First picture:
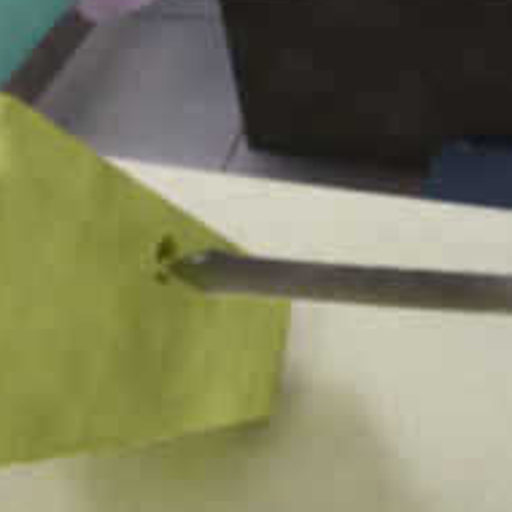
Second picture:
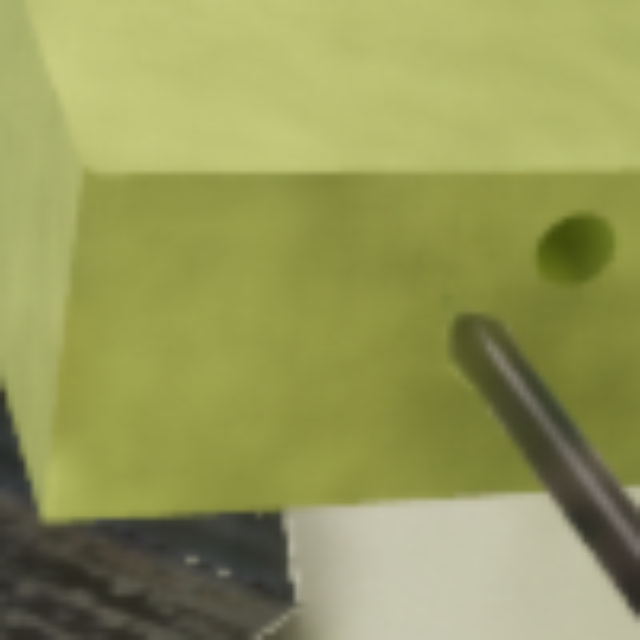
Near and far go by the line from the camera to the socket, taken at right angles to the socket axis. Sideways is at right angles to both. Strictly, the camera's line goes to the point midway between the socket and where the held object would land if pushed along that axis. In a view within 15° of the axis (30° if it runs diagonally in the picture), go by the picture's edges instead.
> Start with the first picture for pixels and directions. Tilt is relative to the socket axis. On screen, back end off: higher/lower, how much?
Higher, 2.5°
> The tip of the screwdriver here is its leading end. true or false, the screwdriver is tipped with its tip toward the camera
true
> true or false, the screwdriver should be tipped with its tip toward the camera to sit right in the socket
false
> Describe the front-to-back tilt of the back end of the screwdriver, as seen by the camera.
Leaning away from the camera
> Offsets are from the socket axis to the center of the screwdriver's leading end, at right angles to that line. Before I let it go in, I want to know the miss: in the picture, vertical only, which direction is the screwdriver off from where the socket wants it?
Down
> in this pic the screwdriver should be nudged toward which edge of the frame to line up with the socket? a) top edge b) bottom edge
a
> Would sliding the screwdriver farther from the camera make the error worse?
No
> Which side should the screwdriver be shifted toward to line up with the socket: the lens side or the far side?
the far side
